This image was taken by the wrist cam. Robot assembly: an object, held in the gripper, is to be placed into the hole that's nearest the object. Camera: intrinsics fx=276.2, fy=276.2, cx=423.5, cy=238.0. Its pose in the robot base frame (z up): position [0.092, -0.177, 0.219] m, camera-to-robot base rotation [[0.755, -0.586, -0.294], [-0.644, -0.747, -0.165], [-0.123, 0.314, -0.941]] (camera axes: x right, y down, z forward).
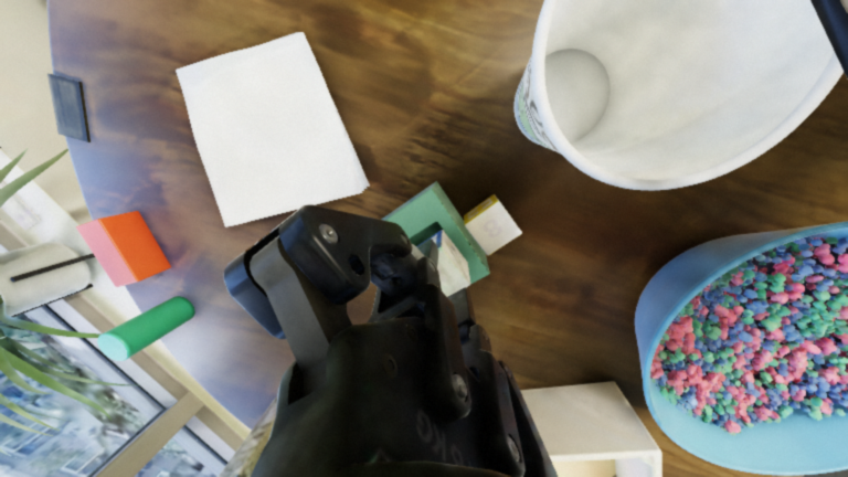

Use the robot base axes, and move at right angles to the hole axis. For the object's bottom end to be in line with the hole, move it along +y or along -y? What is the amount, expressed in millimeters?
+y, 4.1 mm
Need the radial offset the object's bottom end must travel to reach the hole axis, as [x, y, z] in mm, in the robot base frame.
[-3.5, 4.1, 0.0]
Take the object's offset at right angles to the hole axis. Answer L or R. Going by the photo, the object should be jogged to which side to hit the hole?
L
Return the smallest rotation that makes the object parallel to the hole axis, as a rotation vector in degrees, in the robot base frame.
[-2, 0, 0]
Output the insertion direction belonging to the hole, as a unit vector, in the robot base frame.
[0.00, 0.00, -1.00]
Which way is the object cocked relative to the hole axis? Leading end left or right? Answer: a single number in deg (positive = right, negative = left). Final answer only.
-2
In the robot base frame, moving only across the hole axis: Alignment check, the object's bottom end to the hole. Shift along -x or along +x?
-x
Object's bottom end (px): (437, 257)
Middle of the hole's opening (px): (430, 254)
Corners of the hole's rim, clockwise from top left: (396, 246), (436, 220), (465, 261), (424, 285)
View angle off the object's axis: 24 degrees
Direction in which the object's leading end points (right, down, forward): [0.09, -0.34, 0.94]
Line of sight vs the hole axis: 22 degrees
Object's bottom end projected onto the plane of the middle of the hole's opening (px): (438, 255)
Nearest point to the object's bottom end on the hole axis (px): (430, 255)
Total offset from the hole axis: 5.3 mm
